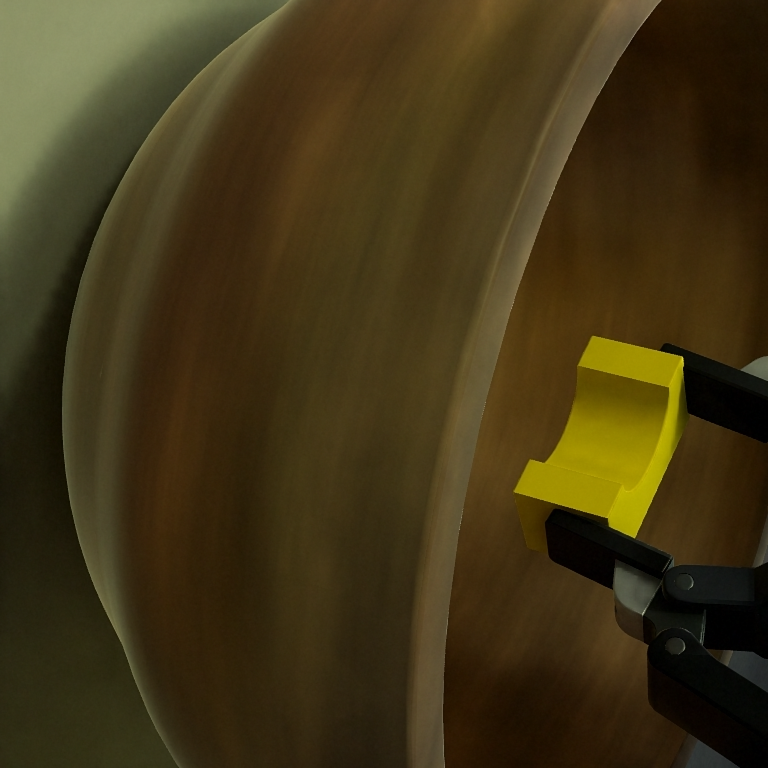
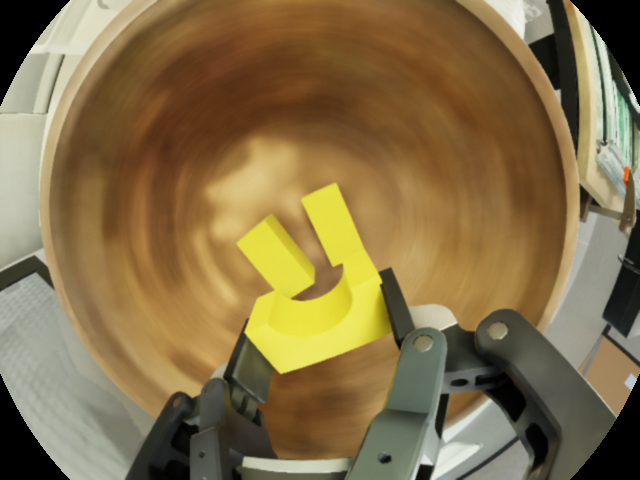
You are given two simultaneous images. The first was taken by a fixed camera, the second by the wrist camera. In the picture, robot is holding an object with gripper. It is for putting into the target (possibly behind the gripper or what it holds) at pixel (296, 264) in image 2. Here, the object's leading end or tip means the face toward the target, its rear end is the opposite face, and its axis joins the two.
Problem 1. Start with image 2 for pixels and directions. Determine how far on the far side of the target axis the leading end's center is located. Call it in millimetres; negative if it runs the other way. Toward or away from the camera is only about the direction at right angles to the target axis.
+14
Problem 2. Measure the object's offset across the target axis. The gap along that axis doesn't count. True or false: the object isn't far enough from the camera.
False
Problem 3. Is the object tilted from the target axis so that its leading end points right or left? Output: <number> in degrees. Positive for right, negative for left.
-1
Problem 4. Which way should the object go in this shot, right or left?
It should go left.
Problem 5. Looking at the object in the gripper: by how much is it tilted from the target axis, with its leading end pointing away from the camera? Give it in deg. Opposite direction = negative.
-1
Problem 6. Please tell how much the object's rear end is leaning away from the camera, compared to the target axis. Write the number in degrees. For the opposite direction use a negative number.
+1
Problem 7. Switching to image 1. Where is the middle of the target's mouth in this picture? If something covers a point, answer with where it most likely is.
[520, 406]
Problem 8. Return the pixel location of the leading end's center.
[559, 440]
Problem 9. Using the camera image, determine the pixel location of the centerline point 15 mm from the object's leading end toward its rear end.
[606, 453]
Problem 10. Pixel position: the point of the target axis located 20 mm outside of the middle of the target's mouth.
[583, 422]
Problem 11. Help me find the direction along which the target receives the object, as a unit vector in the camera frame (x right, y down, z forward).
[-0.87, -0.22, 0.44]
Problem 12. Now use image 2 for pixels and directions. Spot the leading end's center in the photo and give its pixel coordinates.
[321, 297]
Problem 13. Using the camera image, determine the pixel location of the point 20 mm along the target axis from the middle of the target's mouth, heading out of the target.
[292, 282]
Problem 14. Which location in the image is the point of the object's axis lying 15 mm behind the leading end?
[322, 314]
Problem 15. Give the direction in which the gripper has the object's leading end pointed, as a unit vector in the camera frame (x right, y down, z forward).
[-0.03, -0.31, 0.95]
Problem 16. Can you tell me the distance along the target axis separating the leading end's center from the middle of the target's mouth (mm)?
7
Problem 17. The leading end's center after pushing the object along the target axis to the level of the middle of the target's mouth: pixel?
[321, 290]
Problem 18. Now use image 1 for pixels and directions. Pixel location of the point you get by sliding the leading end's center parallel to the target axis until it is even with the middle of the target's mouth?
[537, 435]
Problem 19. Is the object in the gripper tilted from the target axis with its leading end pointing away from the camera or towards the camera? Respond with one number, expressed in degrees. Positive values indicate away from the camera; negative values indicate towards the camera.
-1
